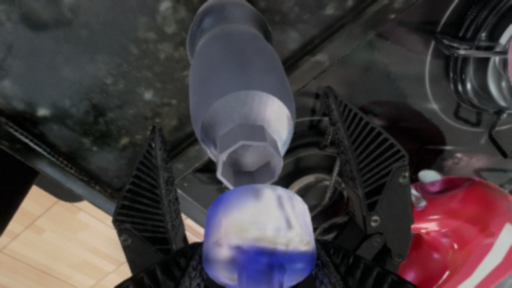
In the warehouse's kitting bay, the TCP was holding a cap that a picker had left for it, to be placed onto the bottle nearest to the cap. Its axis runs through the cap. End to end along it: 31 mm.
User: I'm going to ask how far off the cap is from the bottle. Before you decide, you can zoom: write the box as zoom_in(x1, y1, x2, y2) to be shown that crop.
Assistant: zoom_in(150, 40, 380, 270)
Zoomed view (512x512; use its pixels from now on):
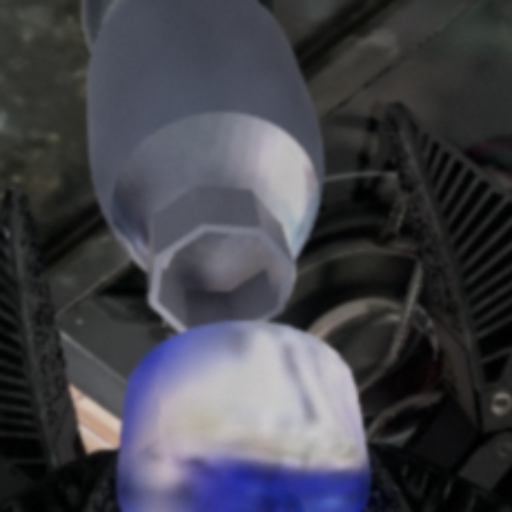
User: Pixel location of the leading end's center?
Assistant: (240, 398)
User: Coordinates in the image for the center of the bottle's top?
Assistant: (221, 284)
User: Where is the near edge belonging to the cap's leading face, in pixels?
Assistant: (224, 318)
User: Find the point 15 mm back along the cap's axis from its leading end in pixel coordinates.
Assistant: (244, 501)
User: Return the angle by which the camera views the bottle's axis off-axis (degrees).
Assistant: 38°
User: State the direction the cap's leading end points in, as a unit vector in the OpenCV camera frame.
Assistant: [-0.02, -0.63, 0.77]
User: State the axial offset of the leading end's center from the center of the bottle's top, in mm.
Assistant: 29.6 mm
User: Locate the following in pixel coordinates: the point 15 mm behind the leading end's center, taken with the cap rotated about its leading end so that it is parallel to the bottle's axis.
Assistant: (257, 492)
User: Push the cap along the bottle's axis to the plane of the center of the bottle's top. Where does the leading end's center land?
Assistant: (217, 265)
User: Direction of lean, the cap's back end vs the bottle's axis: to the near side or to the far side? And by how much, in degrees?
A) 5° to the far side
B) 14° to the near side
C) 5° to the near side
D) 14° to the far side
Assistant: A
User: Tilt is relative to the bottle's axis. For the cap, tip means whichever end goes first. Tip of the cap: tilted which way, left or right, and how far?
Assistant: 6° to the right
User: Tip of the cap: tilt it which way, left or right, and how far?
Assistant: 6° to the left
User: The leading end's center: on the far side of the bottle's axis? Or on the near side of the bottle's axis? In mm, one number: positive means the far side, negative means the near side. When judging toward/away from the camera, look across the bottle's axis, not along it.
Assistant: -4.0
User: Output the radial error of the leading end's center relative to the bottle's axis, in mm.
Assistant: 4.0 mm
